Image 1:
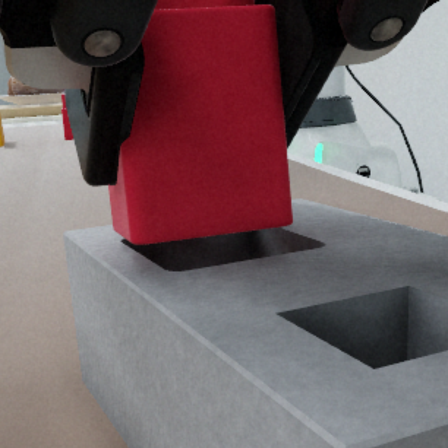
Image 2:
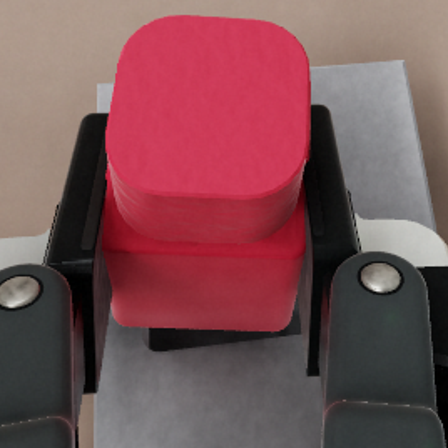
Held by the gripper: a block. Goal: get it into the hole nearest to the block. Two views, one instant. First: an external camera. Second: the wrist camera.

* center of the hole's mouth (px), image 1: (218, 242)
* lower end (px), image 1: (198, 228)
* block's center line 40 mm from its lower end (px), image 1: (176, 14)
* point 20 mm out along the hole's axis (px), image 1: (212, 141)
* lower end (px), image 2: (209, 238)
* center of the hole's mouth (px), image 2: (231, 243)
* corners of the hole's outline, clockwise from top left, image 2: (138, 162), (309, 147), (330, 330), (141, 354)
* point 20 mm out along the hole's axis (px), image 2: (234, 216)
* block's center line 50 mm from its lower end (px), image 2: (211, 117)
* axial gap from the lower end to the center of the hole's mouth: 3.4 mm
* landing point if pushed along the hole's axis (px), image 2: (209, 242)
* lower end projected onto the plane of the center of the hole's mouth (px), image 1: (199, 244)
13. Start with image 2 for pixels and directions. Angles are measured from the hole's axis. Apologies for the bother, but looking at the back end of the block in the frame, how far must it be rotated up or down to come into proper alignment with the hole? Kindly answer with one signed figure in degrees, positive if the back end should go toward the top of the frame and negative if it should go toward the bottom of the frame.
-6°
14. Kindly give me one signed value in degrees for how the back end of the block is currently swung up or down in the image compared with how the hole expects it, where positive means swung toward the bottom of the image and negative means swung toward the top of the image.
-6°
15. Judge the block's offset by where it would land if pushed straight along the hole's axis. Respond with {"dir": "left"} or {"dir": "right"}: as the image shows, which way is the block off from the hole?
{"dir": "left"}
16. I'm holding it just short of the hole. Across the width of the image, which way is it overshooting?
To the left.
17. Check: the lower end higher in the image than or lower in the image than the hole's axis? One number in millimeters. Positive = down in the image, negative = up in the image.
0.0
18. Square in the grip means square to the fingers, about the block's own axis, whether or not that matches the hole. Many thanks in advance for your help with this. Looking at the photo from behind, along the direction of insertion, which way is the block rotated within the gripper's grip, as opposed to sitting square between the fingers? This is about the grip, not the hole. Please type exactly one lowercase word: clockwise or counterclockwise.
clockwise
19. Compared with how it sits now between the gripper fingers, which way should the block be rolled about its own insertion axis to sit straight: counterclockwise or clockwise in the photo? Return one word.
counterclockwise
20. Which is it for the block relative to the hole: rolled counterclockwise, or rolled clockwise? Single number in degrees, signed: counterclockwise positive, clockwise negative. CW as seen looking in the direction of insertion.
-8
